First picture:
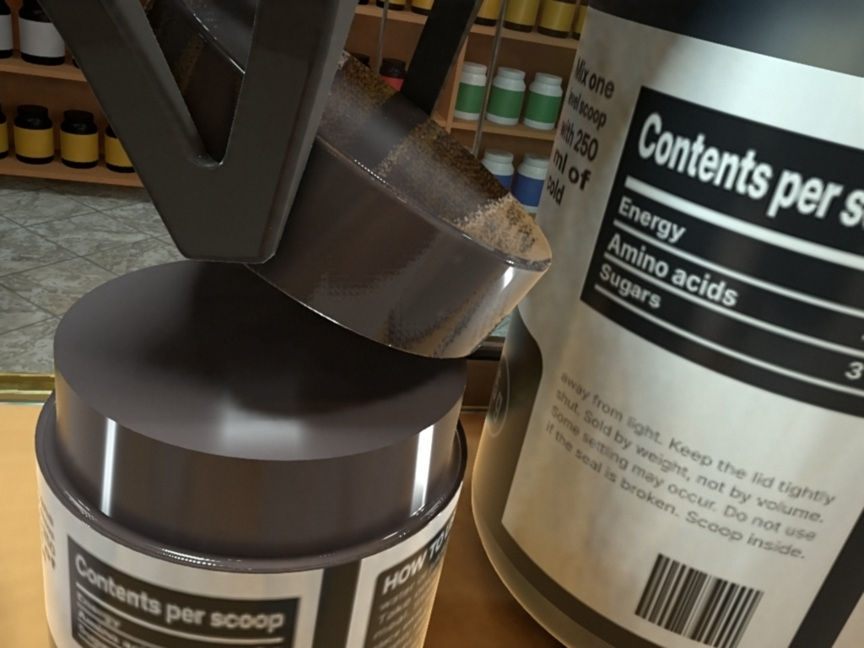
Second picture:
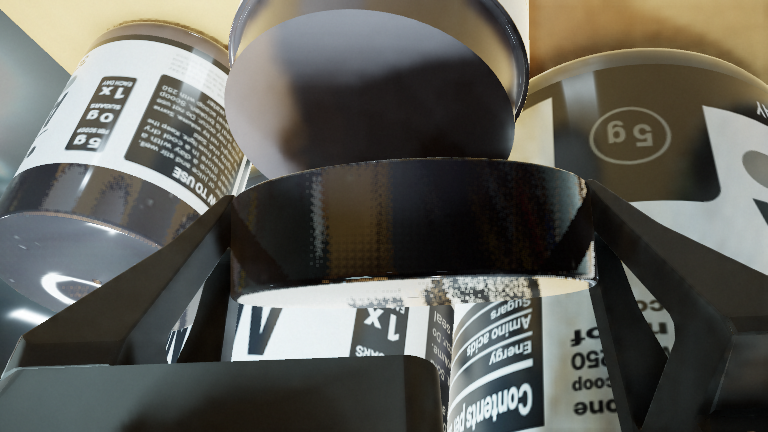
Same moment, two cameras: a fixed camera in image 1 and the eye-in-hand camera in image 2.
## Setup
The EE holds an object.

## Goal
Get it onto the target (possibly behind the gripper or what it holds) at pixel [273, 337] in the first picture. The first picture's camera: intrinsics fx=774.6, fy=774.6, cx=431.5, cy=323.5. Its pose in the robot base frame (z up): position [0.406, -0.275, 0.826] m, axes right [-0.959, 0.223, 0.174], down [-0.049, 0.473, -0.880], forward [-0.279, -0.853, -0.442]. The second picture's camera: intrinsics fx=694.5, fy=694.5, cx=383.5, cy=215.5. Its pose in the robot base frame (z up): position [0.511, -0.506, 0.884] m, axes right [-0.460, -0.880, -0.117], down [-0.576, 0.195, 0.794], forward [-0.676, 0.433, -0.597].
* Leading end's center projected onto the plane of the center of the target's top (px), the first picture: (301, 311)
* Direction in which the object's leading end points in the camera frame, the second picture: [-0.04, -0.98, 0.19]
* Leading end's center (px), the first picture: (313, 206)
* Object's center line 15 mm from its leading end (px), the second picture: (411, 260)
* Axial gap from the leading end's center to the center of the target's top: 25 mm
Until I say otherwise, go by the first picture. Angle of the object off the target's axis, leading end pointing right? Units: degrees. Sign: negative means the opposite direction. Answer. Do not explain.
-27
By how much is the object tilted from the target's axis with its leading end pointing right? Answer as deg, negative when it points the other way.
-27
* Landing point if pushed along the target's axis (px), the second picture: (417, 135)
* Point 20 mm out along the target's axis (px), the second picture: (358, 184)
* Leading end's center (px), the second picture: (408, 204)
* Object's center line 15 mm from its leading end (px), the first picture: (353, 150)
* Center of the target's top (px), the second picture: (367, 131)
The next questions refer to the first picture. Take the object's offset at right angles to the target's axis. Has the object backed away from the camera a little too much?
Yes
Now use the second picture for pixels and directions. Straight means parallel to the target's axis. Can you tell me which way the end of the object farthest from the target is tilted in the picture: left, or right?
Right
